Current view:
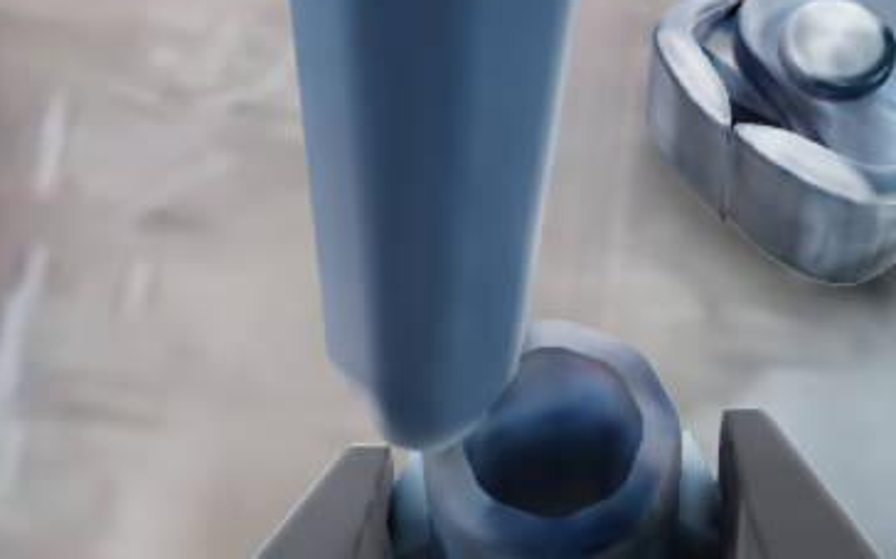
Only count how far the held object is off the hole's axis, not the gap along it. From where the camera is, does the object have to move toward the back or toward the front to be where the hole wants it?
front

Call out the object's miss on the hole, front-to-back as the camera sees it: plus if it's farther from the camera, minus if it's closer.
+1 mm

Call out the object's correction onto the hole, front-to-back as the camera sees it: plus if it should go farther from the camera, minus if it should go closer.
-1 mm

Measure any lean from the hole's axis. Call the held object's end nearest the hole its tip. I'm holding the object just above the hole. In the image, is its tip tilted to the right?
No

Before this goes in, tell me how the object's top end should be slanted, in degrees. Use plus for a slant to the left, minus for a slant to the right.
+4°

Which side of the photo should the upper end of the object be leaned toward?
The left.

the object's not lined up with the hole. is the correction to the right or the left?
to the right

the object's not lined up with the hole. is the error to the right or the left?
to the left

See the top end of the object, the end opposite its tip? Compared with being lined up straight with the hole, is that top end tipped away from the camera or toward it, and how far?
Toward the camera, 6 degrees.

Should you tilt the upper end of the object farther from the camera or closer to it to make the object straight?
farther
